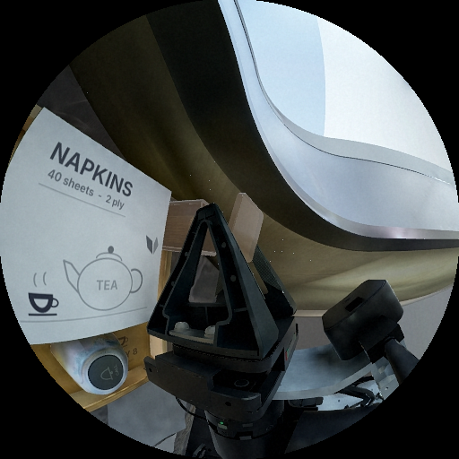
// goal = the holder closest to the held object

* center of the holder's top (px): [209, 230]
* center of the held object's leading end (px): [243, 230]
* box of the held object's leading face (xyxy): [219, 190, 260, 262]
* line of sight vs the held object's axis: 63°
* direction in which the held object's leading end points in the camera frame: [-0.83, -0.16, 0.53]
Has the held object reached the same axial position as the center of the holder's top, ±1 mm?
no
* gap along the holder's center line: 2.94 cm
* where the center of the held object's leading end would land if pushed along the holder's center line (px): [203, 229]
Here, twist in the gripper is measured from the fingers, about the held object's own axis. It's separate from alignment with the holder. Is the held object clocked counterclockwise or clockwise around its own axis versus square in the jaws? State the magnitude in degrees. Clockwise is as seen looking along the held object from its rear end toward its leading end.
clockwise, 1°
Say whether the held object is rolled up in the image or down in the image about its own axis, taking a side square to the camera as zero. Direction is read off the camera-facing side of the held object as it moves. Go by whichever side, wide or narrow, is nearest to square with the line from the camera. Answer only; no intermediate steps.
up
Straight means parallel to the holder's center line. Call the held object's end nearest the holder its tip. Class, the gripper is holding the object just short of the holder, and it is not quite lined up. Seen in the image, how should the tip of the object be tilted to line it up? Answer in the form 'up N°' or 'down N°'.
down 8°
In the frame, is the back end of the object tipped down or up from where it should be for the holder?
down
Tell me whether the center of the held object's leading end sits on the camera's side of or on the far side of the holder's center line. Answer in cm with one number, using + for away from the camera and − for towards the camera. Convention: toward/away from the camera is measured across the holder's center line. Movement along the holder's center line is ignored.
-1.07
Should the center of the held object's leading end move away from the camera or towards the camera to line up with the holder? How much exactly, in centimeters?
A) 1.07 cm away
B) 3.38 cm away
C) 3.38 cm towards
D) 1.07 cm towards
A
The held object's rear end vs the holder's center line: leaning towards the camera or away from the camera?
towards
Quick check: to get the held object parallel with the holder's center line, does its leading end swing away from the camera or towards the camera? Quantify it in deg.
towards, 15°
